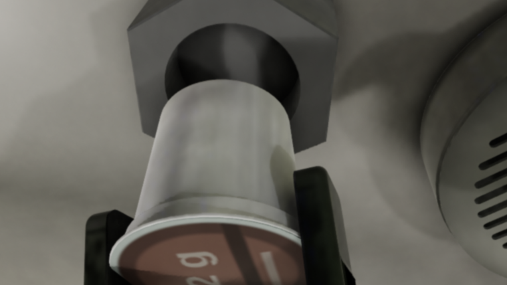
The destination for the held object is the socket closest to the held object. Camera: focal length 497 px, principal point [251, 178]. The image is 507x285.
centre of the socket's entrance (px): [232, 89]
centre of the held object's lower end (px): [225, 125]
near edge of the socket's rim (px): [247, 25]
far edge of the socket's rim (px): [219, 144]
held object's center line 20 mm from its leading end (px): [222, 182]
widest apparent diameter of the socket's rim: 137 px
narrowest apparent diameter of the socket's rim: 121 px
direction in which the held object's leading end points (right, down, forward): [0.01, -0.80, 0.60]
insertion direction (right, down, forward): [0.08, -0.61, 0.78]
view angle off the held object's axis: 47°
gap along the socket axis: 1.03 cm
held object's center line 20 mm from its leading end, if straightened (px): [215, 168]
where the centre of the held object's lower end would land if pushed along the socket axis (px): [229, 107]
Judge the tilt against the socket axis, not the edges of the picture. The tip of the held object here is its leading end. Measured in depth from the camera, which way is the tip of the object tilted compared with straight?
Toward the camera
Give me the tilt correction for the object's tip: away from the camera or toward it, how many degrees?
Away from the camera, 14°
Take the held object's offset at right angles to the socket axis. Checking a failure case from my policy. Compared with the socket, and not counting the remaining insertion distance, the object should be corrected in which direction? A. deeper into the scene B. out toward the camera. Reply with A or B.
B
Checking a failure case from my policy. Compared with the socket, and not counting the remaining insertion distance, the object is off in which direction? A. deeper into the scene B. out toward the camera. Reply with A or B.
A
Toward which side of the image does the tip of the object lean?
Left
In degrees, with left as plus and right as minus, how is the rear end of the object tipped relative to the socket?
-7°
